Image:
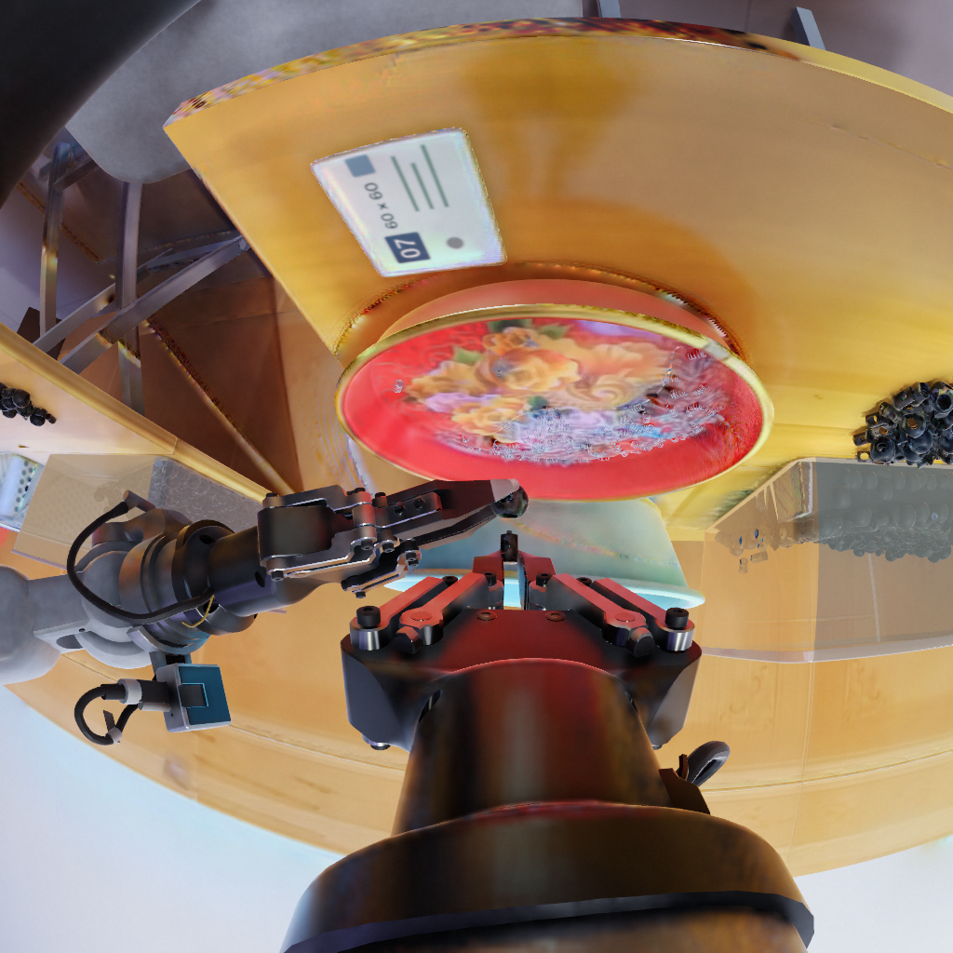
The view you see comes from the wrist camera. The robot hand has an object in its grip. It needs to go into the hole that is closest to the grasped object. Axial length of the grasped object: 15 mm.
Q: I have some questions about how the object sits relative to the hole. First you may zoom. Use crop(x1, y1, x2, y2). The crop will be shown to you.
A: crop(470, 480, 570, 580)
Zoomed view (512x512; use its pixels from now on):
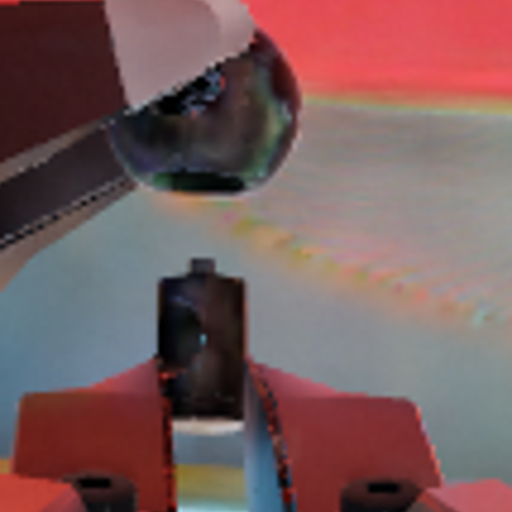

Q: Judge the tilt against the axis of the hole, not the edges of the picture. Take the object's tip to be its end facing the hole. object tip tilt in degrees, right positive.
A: -4

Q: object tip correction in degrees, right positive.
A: 4
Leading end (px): (202,260)
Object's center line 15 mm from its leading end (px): (201,422)
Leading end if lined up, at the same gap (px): (192,250)
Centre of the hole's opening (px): (197,182)
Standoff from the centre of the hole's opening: 6.3 mm
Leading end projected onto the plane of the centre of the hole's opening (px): (207,193)

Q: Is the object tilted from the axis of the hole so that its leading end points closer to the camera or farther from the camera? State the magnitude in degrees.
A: 0°

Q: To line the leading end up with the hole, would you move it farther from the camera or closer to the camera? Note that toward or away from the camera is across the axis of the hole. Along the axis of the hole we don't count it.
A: Closer
